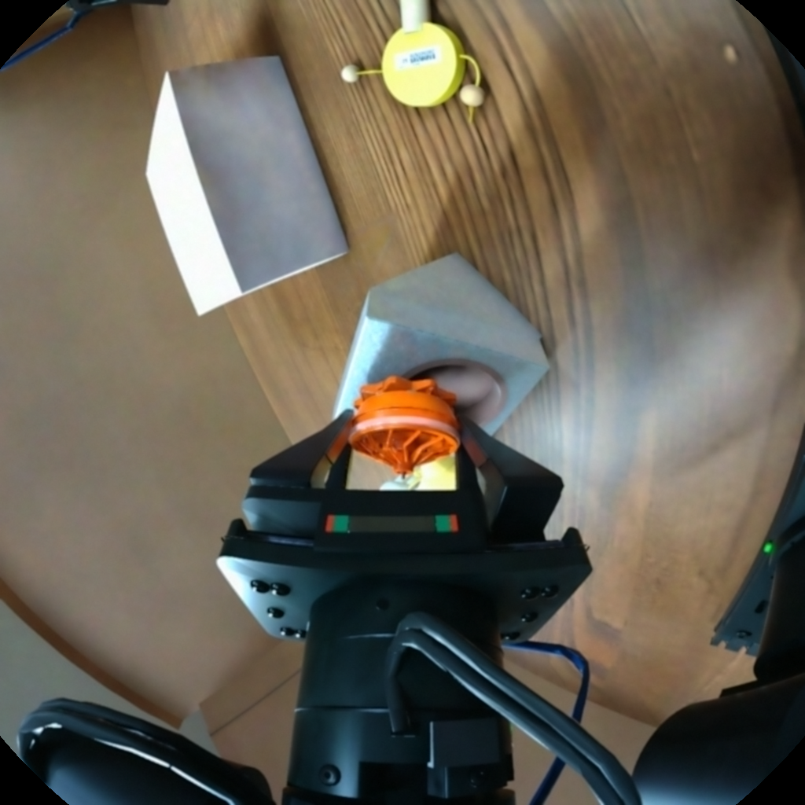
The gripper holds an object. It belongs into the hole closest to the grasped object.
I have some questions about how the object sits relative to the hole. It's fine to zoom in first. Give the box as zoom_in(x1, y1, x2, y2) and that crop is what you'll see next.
zoom_in(280, 230, 600, 550)
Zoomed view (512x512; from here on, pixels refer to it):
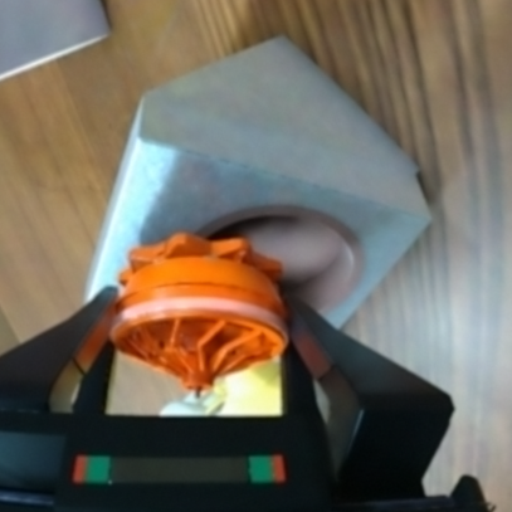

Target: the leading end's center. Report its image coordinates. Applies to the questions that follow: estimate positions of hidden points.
(201, 274)

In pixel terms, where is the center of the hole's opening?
(270, 275)

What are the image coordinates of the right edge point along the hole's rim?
(352, 270)

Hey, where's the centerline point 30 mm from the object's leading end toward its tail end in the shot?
(198, 368)

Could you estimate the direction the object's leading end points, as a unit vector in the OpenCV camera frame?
[0.03, -0.90, 0.44]

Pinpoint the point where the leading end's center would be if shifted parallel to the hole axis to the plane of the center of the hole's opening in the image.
(200, 254)

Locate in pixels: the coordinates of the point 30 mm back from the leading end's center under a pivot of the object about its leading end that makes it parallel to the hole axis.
(201, 357)

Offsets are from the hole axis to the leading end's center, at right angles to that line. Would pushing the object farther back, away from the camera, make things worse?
No

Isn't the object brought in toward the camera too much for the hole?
Yes

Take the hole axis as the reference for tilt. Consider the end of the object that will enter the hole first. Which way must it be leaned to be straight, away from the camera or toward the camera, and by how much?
Away from the camera, 14°

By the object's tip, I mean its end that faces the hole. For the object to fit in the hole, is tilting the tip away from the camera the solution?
Yes
